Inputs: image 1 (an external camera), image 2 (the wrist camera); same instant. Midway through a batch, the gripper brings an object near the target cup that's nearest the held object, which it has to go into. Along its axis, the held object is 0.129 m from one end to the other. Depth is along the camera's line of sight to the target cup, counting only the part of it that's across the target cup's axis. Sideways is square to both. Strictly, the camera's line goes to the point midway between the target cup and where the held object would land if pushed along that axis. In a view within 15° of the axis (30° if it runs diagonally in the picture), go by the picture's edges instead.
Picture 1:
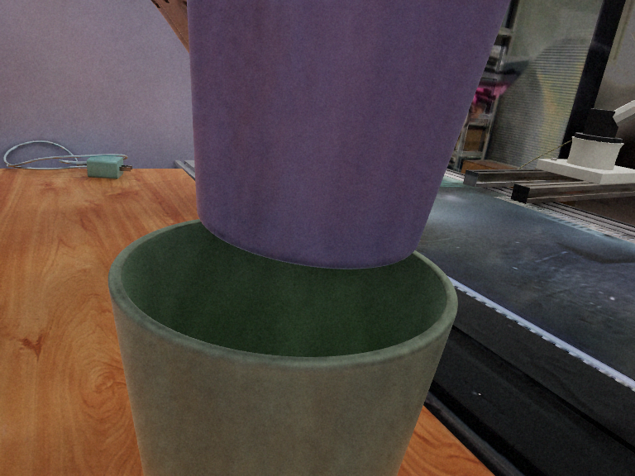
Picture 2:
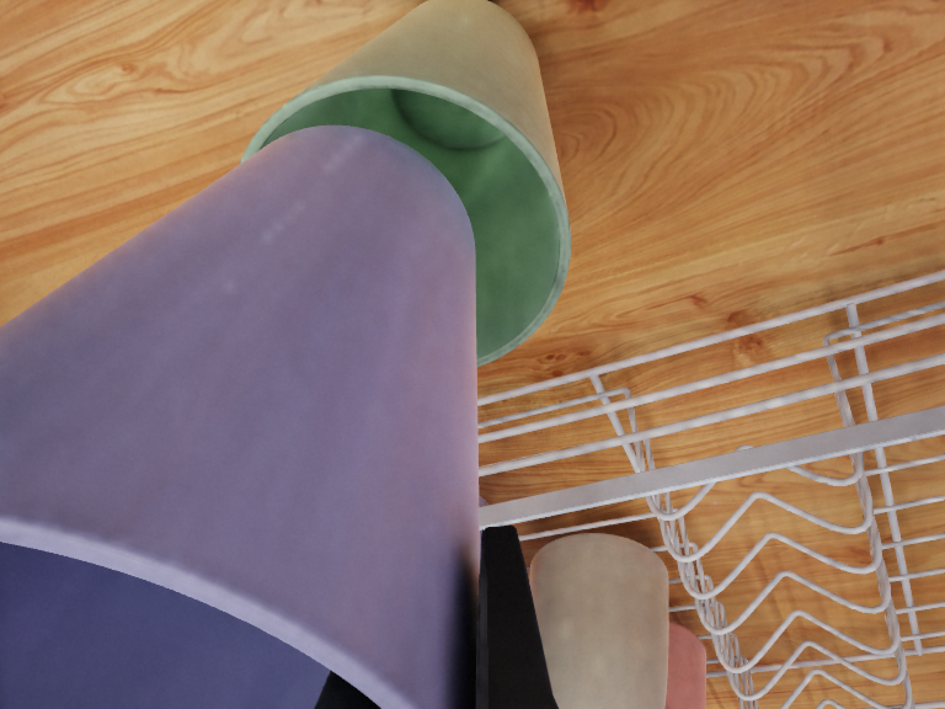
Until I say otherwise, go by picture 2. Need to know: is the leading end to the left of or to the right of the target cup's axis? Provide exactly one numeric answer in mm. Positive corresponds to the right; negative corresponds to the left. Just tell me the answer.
-10.8

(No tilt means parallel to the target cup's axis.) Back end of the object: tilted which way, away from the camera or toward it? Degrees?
Toward the camera, 3°

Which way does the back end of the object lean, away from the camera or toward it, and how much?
Toward the camera, 3 degrees.

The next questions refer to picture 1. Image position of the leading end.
(308, 225)

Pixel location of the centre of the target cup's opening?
(289, 264)

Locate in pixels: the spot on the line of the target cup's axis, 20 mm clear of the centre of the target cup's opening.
(295, 191)

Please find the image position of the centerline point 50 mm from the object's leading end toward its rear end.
(339, 33)

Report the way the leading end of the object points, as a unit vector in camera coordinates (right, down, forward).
[-0.16, 0.93, 0.34]

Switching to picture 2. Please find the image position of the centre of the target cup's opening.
(398, 247)

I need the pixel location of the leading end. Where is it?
(353, 243)

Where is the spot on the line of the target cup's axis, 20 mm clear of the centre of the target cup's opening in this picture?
(382, 290)

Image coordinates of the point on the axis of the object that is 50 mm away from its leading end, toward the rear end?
(294, 363)

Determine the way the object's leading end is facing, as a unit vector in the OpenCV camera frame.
[0.10, -0.58, 0.81]

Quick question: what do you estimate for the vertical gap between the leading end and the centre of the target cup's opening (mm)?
8.0 mm

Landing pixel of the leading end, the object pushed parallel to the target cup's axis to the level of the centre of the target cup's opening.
(360, 227)

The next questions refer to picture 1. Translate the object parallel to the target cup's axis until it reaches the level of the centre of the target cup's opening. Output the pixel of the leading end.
(305, 252)

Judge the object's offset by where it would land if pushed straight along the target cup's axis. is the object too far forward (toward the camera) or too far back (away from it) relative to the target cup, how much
too far back, 10.0 mm

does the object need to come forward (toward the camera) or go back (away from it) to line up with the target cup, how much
forward, 10.0 mm
